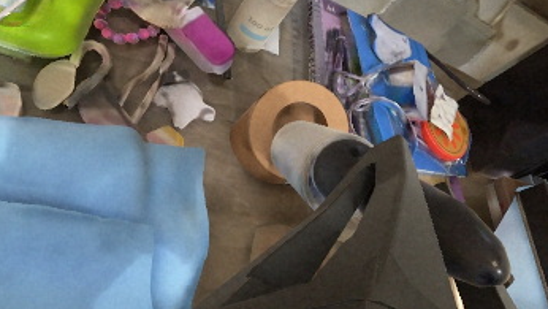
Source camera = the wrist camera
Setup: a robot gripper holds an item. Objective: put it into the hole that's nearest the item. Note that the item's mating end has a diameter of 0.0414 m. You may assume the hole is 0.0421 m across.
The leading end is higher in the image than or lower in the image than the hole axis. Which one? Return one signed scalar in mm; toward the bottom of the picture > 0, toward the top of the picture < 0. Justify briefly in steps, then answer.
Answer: Leading end at (299, 149), hole at (300, 130)
Gap along the axis ≈ 11.9 mm
Pushed straight in, it lands at (296, 148)
Its miss has a component of 17.3 px toward the bottom of the picture
Scale that way ≈ 1.36 px/mm
Offset = 17.3 / 1.36 = 12.7 mm
Answer: 12.7
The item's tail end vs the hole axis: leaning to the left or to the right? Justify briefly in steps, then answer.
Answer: Leading end at (299, 149)
50 mm back along its center line: (319, 163)
If it were straight, that would be at (314, 157)
The difference has a component of 4.9 px to the right
At about 1.7 px/mm, that's 4.9 / 1.7 = 2.9 mm
Its tail end leans asin(2.9 / 50) = 3° that way, so its leading end points to the left
Answer: right
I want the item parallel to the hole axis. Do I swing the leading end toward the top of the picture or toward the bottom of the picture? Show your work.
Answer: Leading end at (299, 149)
50 mm back along its center line: (319, 163)
If it were straight, that would be at (314, 157)
The difference has a component of 5.9 px toward the bottom of the picture
At about 1.72 px/mm, that's 5.9 / 1.72 = 3.4 mm
Its tail end leans asin(3.4 / 50) = 4° that way, so its leading end points toward the top of the picture
Answer: down
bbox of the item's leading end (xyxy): [270, 120, 327, 178]
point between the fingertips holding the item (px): (410, 166)
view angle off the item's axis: 16 deg
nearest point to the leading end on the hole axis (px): (303, 131)
